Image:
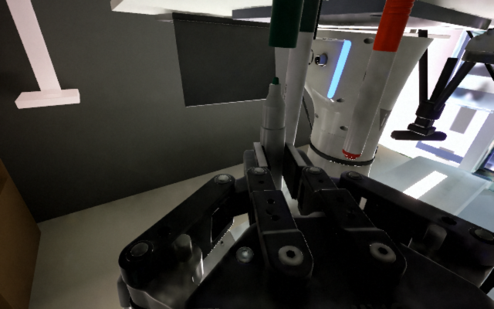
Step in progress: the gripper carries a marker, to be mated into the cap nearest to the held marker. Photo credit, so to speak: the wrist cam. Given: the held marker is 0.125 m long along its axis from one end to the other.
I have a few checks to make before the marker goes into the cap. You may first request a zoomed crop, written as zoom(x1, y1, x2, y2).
zoom(200, 20, 310, 130)
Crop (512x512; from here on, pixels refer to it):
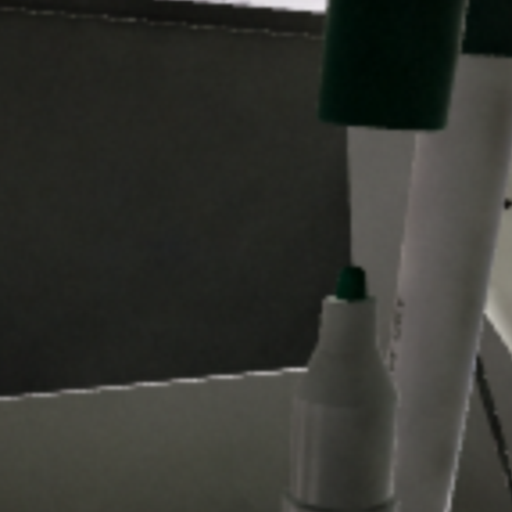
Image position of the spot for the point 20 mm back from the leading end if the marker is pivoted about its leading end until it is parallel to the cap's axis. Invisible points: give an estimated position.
[336, 420]
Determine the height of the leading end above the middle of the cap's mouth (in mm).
16.0
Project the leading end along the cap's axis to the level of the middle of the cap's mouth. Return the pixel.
[367, 125]
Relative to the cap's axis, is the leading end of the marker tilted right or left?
left
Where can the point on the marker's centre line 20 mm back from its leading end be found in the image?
[345, 421]
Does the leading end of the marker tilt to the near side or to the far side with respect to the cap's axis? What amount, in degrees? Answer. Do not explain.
1° to the far side
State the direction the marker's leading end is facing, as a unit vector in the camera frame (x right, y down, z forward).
[-0.01, -0.89, -0.46]
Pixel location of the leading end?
[352, 265]
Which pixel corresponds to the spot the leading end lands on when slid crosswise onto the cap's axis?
[365, 262]
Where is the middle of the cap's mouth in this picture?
[380, 124]
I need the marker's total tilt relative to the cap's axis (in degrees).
4
